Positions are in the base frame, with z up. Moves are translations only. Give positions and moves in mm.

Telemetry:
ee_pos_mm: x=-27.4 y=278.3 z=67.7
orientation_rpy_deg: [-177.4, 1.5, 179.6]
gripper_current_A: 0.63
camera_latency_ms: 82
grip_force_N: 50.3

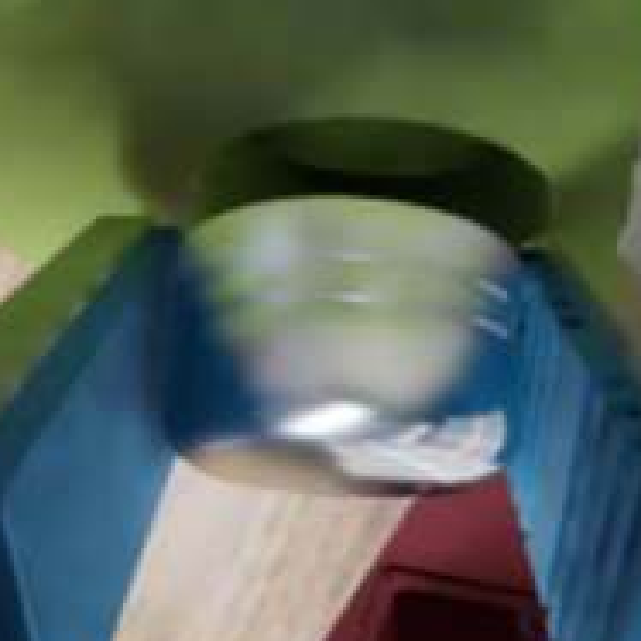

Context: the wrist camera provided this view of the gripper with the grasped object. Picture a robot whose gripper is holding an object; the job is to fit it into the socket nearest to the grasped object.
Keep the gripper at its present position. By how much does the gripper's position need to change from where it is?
x=0.0 y=0.0 z=0.0
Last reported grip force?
50.3 N
